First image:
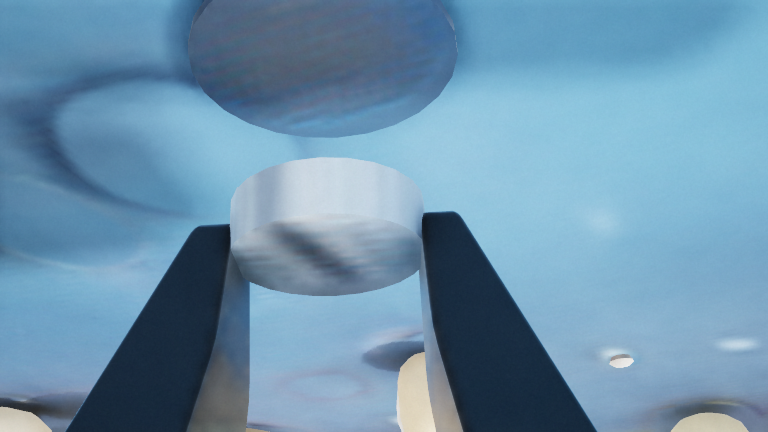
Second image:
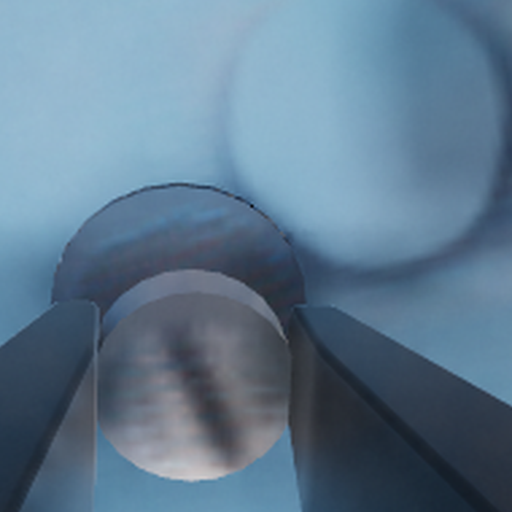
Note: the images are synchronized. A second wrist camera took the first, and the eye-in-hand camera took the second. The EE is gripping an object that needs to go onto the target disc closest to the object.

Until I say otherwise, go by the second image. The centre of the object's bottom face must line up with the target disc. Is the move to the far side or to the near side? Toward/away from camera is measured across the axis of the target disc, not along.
far side
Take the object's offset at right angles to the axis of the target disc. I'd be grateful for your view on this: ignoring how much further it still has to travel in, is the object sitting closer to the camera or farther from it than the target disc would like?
closer
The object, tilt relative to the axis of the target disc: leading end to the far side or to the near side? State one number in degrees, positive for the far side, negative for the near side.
1
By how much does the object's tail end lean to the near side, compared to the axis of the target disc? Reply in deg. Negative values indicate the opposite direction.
1
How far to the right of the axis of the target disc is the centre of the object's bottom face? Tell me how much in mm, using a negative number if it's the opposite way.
0.3
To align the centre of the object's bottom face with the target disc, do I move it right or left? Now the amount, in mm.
0.3 mm left
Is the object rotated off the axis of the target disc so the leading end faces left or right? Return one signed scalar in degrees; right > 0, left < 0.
0
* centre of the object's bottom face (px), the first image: [328, 207]
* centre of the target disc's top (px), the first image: [324, 63]
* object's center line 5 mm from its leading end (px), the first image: [329, 251]
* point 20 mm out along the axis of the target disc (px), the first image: [327, 220]
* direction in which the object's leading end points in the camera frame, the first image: [-0.05, -0.89, 0.46]
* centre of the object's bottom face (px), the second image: [189, 361]
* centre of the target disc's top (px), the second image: [178, 308]
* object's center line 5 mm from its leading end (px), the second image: [192, 384]
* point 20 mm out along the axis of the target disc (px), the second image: [190, 390]
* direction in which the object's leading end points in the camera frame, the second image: [0.01, -0.26, 0.97]
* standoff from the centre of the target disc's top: 17.4 mm
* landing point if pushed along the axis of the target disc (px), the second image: [179, 293]
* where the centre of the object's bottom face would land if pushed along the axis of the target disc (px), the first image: [325, 74]
